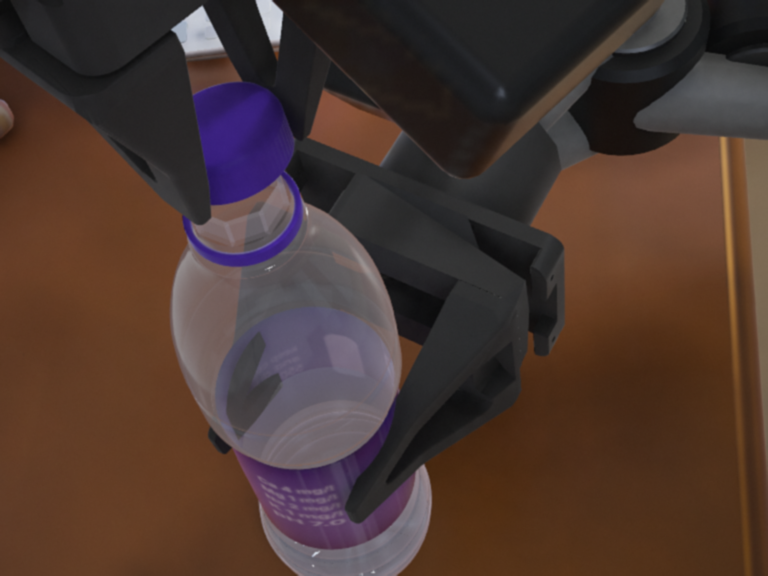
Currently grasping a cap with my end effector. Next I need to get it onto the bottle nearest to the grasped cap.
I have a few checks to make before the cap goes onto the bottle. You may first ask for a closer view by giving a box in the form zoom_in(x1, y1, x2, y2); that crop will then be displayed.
zoom_in(110, 90, 350, 330)
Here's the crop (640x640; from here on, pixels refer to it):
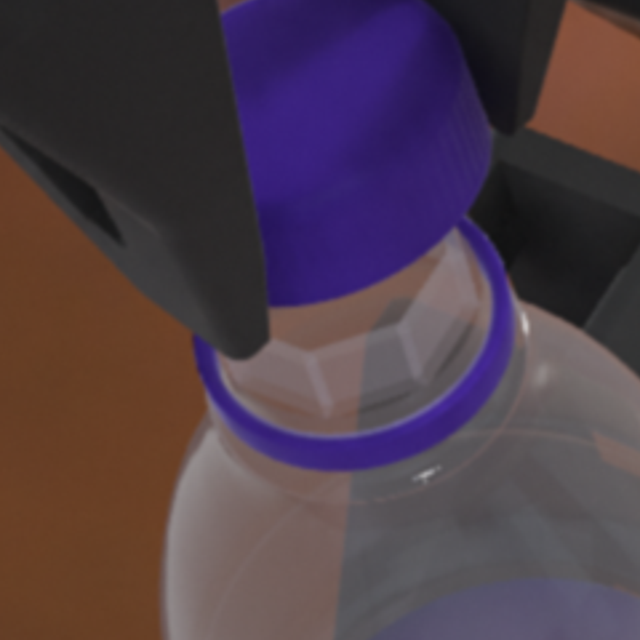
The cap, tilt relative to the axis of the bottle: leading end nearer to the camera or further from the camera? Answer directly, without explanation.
Nearer
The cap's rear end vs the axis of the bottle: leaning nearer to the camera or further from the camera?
Further
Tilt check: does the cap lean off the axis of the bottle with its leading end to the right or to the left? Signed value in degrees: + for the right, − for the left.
5
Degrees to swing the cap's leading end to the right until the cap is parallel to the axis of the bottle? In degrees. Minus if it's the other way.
-5
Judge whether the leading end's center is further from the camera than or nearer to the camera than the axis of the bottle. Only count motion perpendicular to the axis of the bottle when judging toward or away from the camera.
Further
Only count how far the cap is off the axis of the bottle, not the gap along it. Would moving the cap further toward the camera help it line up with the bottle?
Yes
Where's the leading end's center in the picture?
[329, 184]
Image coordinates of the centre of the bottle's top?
[326, 250]
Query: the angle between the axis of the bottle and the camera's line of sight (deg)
40 deg
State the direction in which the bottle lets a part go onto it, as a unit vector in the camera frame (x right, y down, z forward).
[0.11, 0.53, 0.84]
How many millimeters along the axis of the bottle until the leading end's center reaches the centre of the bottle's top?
6.6 mm
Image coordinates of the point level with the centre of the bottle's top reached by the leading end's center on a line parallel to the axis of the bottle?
[346, 231]
